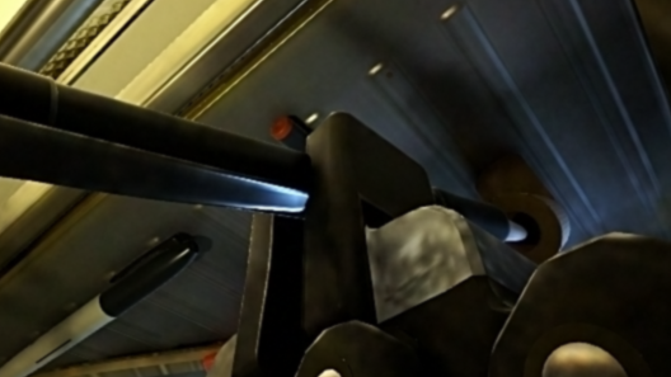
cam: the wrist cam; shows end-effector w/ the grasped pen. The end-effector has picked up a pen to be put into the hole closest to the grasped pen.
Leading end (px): [521, 233]
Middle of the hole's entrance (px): [517, 232]
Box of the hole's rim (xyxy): [494, 211, 540, 253]
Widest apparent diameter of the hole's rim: 46 px
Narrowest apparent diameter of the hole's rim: 41 px
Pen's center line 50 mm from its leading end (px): [420, 211]
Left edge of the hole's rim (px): [494, 231]
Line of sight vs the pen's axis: 22°
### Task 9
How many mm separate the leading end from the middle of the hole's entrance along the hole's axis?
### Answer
Unclear from nearly end-on: about 0 to 13 mm. A look from the side would help.
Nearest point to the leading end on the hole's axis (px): [514, 233]
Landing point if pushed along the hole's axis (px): [523, 232]
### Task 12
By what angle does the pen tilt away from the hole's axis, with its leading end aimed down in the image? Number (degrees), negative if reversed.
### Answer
8
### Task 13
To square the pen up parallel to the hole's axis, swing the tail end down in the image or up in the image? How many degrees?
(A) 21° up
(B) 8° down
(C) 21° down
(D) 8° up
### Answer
B
